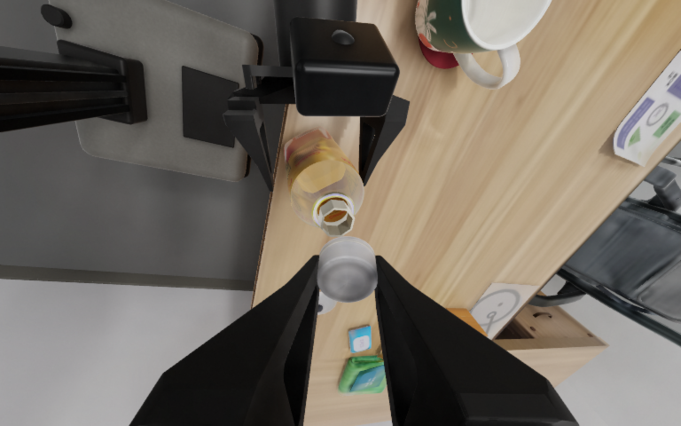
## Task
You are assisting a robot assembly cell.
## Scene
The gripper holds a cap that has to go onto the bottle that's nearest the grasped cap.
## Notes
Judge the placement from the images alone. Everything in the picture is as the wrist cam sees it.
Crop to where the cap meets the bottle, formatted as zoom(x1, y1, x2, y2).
zoom(240, 160, 370, 290)
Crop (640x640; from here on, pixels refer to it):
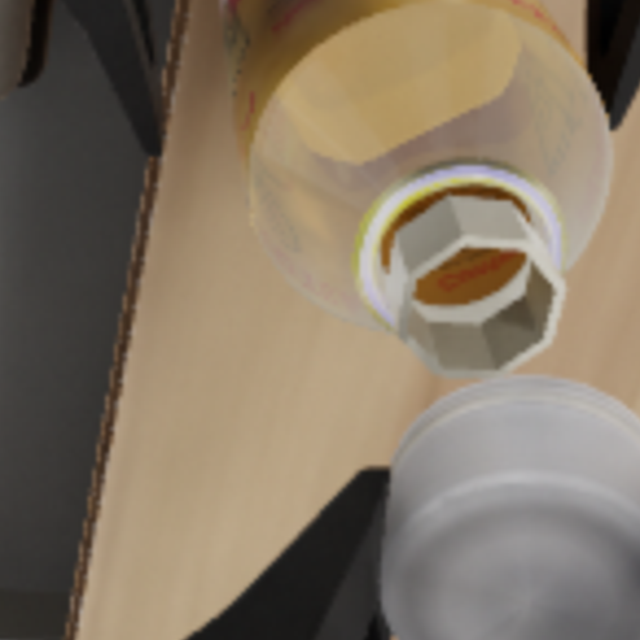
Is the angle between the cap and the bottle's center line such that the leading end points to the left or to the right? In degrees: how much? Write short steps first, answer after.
Leading end at [527, 492]
10 mm back along its center line: [528, 557]
If it were straight, that would be at [550, 559]
The difference has a component of 20.0 px to the left
At about 10.16 px/mm, that's 20.0 / 10.16 = 2.0 mm
Its back end leans asin(2.0 / 10) = 12° that way, so its leading end points to the right
Answer: 12° right
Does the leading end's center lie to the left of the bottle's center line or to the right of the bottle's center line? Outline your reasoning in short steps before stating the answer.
Leading end at [527, 492], bottle at [481, 310]
Gap along the axis ≈ 37.3 mm
Pushed straight on, it lands at [465, 310]
Its miss has a component of 15.6 px to the left
Scale that way ≈ 7.37 px/mm
Offset = 15.6 / 7.37 = 2.1 mm
Answer: Left
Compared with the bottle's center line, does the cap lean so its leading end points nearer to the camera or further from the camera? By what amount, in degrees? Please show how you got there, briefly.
Leading end at [527, 492]
10 mm back along its center line: [528, 557]
If it were straight, that would be at [550, 559]
The difference has a component of 7.2 px nearer to the camera
At about 7.17 px/mm, that's 7.2 / 7.17 = 1.0 mm
Its back end leans asin(1.0 / 10) = 6° that way, so its leading end points further from the camera
Answer: 6° further
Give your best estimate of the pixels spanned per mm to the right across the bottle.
7.4
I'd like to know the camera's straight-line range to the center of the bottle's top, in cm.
14.9 cm
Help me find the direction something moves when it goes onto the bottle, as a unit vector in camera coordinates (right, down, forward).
[-0.20, -0.48, 0.85]
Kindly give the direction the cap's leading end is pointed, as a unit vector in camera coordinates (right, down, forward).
[0.02, -0.46, 0.89]
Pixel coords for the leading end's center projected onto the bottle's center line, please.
[548, 491]
